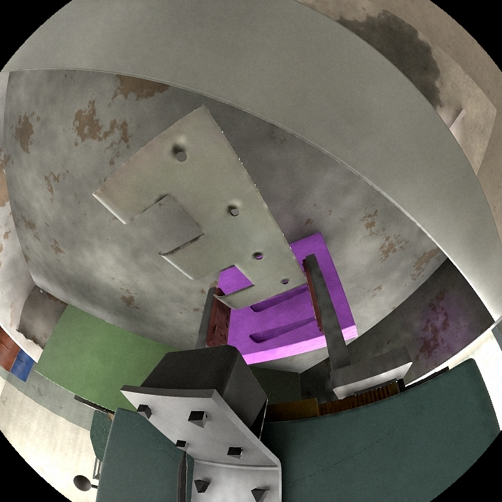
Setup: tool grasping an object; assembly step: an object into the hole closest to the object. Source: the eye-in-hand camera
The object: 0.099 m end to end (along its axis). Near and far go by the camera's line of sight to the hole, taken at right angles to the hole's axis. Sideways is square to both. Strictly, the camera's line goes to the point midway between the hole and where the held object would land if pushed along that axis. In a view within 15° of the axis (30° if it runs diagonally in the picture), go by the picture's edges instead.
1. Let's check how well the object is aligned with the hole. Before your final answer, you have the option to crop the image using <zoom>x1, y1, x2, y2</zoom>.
<zoom>80, 80, 380, 380</zoom>
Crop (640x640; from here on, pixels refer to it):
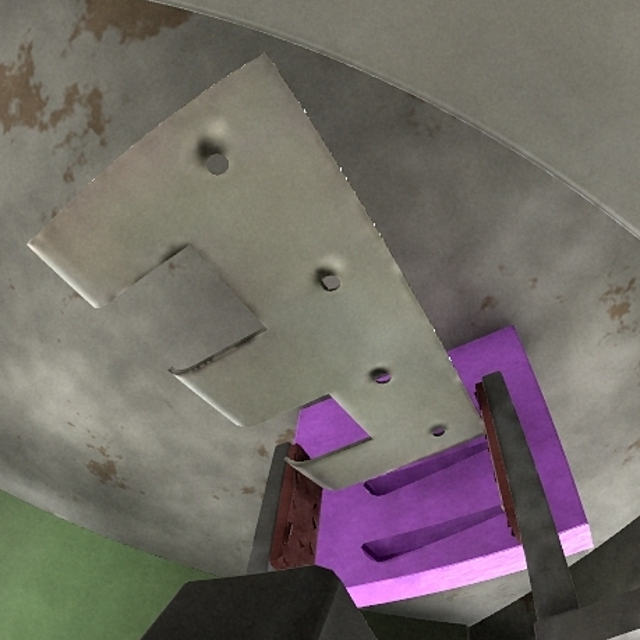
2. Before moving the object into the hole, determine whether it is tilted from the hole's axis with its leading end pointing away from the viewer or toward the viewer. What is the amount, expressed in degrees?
12° away
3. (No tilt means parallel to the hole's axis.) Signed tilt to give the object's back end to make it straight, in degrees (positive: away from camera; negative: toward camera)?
+12°
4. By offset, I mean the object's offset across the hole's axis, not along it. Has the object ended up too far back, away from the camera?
Yes
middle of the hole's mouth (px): x=439, y=535
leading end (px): x=398, y=465
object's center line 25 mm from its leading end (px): x=356, y=422
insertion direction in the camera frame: [0.48, 0.70, 0.53]
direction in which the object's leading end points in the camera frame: [0.45, 0.56, 0.70]
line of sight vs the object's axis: 34°
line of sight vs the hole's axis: 35°
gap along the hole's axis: 31 mm
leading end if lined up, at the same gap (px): x=395, y=483
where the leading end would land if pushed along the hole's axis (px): x=440, y=519
